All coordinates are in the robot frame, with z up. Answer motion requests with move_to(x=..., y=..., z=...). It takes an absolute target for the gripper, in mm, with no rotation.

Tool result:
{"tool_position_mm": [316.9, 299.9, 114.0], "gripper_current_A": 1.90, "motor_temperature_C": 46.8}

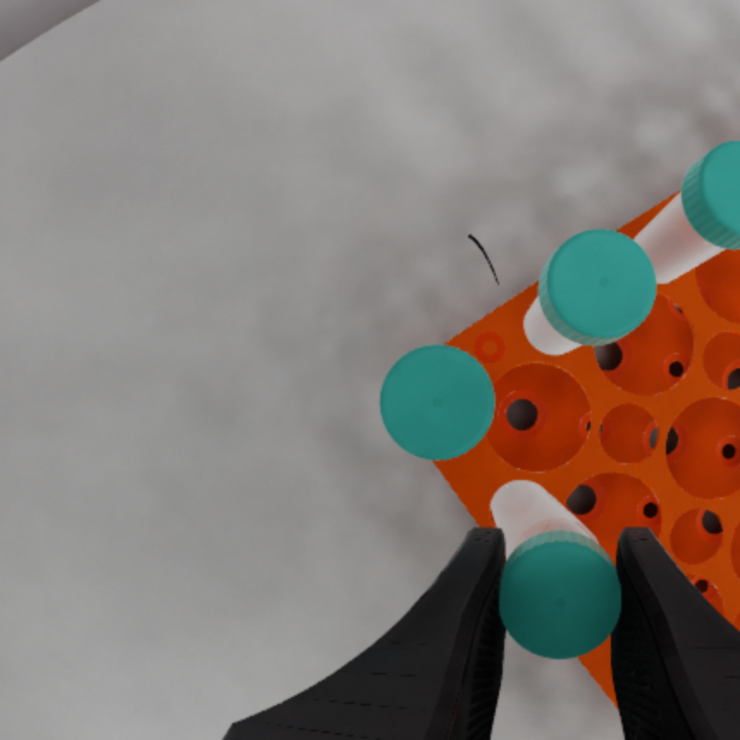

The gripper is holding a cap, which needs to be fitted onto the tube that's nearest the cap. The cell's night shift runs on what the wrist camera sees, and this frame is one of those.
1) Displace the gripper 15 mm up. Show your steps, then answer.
Now at [316.9, 299.9, 114.0]
Move by [0.0, 0.0, 15.0]
x: 316.9 + 0.0 = 316.9
y: 299.9 + 0.0 = 299.9
z: 114.0 + 15.0 = 129.0
Answer: move_to(x=316.9, y=299.9, z=129.0)
